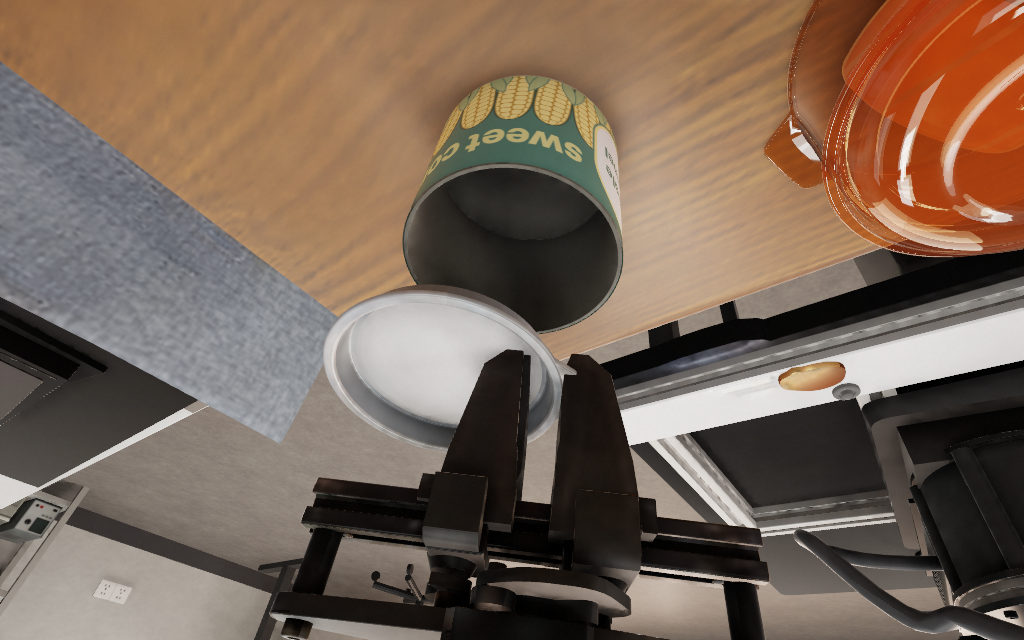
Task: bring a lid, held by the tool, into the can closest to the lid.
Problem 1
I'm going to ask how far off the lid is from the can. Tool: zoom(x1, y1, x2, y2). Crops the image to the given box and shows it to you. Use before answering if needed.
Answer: zoom(200, 80, 750, 630)
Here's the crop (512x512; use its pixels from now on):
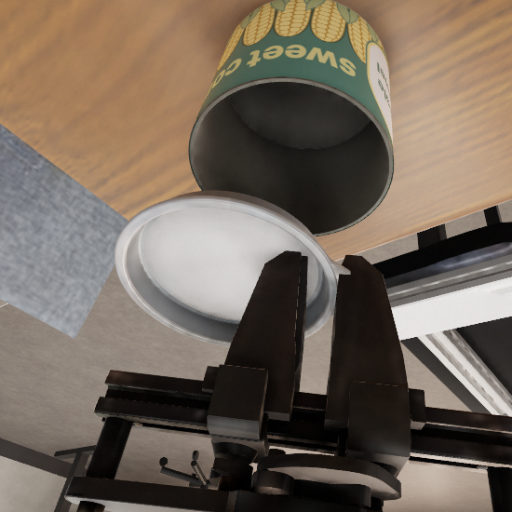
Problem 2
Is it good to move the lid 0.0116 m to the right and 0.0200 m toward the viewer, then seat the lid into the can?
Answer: No. Swing the lid's tail end 5° away from the viewer, pivoting on its leading end. Then make that move, and push it straight in.
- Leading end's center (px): (231, 264)
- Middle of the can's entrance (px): (289, 169)
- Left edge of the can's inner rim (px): (192, 148)
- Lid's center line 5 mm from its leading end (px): (228, 277)
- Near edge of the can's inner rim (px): (311, 84)
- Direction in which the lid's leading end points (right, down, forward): [0.12, -0.67, 0.73]
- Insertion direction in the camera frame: [0.11, -0.74, 0.67]
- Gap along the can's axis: 0.0264 m
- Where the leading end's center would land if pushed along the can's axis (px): (246, 204)
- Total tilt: 5°
